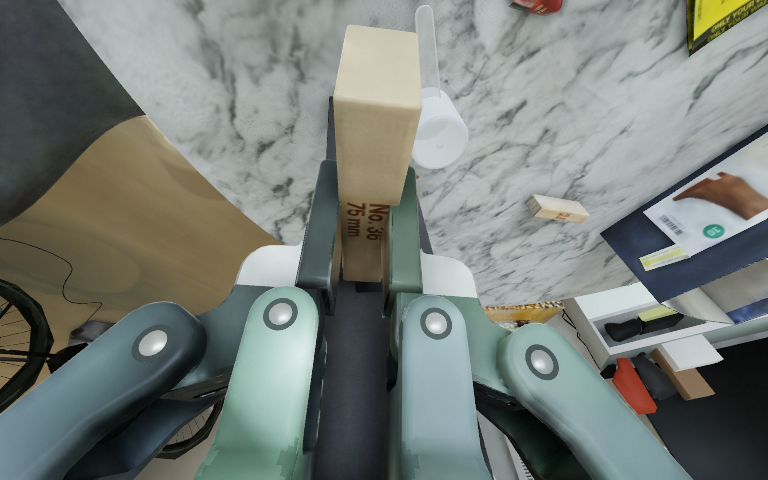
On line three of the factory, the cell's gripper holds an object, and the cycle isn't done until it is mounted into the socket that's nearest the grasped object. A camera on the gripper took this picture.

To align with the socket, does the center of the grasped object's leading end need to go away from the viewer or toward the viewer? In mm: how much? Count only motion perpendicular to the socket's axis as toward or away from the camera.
Away, 1 mm

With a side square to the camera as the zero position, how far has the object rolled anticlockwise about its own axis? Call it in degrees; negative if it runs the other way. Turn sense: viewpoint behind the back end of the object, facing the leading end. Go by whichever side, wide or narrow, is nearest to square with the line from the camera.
1

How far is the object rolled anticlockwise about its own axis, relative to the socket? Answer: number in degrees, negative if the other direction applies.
-6

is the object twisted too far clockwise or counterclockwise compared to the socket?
clockwise

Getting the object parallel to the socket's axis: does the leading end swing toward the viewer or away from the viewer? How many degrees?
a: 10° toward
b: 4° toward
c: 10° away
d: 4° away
a
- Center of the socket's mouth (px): (375, 262)
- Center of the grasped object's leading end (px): (363, 253)
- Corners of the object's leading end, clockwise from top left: (348, 226), (382, 229), (380, 283), (342, 281)
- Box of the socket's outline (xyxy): [353, 237, 401, 292]
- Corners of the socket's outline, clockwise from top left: (353, 237), (392, 237), (401, 290), (355, 292)
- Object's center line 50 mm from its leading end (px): (371, 161)
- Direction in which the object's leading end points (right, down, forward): [-0.10, 0.51, 0.85]
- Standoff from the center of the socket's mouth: 6 mm
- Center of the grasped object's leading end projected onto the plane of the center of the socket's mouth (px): (363, 262)
